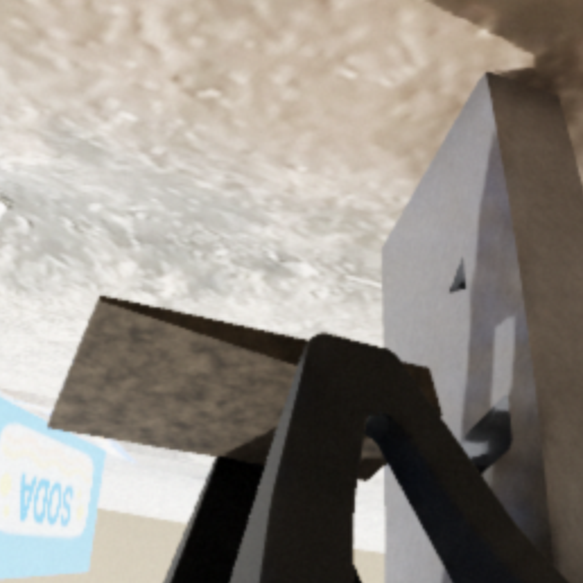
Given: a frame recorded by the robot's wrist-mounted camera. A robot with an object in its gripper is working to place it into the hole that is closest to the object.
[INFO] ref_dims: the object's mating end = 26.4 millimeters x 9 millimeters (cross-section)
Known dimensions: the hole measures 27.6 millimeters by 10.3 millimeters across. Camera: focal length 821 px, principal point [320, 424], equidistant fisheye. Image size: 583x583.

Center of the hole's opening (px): [472, 454]
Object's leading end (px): [398, 427]
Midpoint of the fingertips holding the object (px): [302, 396]
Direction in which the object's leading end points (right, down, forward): [0.88, 0.15, 0.46]
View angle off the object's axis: 58°
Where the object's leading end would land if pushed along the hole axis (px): [473, 441]
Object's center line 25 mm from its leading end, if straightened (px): [257, 401]
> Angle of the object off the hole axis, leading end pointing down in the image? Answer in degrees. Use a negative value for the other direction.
0
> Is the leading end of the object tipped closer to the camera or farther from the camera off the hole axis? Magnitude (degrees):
13° farther
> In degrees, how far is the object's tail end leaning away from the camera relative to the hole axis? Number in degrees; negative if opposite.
-13
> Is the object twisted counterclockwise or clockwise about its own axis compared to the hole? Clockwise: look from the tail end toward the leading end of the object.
Counterclockwise
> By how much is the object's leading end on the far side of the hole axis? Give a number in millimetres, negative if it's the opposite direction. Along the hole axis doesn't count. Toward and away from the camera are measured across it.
0.5
